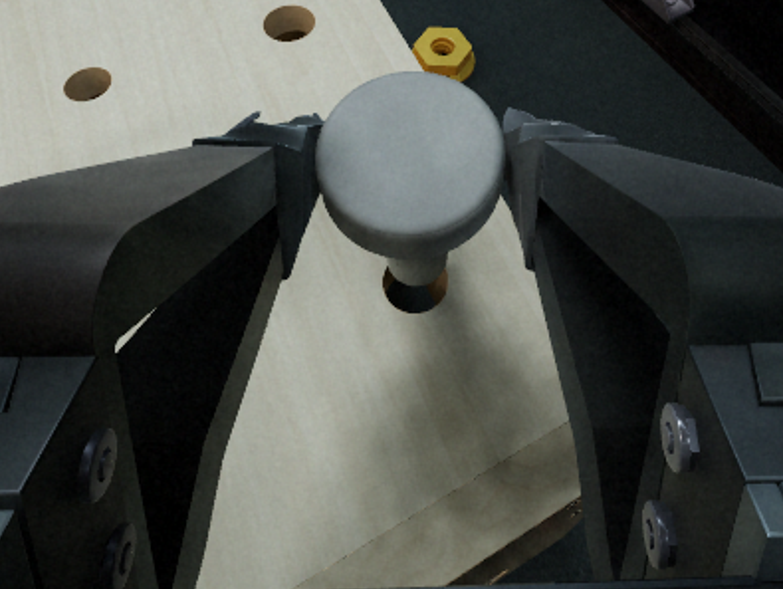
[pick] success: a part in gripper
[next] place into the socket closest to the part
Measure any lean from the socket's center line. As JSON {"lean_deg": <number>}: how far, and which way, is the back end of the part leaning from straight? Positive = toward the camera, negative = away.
{"lean_deg": 5.4}

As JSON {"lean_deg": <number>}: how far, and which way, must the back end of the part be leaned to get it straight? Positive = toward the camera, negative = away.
{"lean_deg": -5.4}

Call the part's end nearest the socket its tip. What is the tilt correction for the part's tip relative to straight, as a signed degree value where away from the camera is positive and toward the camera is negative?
-5.4°

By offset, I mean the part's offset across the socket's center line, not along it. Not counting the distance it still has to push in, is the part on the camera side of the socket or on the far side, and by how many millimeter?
On the far side, 4.2 mm.

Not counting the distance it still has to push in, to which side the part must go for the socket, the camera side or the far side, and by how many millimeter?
To the camera side, 4.2 mm.
